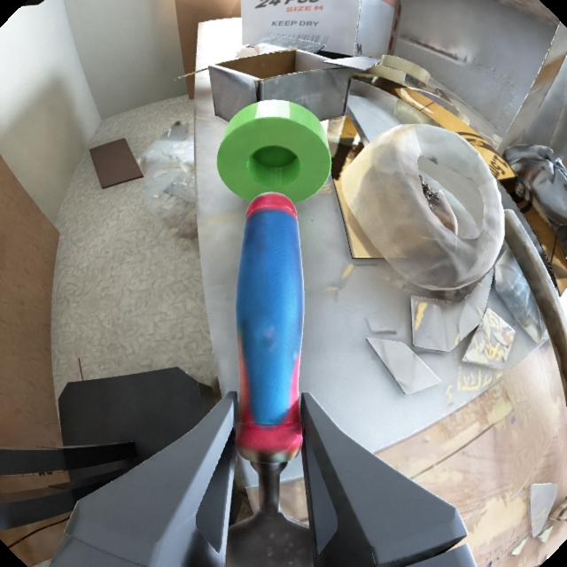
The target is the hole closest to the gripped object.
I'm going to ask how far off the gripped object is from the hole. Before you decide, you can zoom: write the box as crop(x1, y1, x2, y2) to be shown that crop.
crop(140, 120, 470, 450)
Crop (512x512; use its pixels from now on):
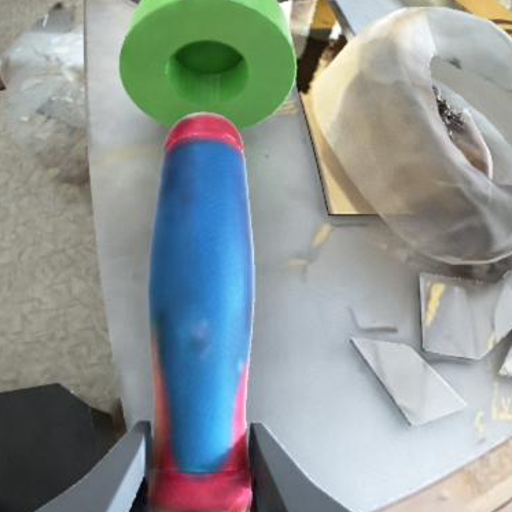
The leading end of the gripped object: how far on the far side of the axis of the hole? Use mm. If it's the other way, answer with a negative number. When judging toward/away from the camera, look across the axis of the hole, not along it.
1.7
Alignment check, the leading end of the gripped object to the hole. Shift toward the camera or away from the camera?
Toward
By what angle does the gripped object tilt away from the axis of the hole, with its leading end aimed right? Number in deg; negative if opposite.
-1
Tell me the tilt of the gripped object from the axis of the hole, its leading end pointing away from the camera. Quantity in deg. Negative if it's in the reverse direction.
-4
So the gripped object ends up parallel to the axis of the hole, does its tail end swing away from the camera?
No
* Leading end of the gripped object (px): [204, 131]
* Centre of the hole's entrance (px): [207, 74]
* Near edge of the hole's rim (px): [209, 40]
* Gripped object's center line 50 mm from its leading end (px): [201, 268]
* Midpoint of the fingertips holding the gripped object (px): [200, 438]
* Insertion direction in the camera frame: [0.01, -0.89, 0.46]
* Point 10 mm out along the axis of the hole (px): [206, 90]
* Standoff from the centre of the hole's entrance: 29.9 mm
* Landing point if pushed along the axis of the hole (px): [207, 77]
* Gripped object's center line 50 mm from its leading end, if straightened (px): [198, 263]
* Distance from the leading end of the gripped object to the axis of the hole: 1.7 mm
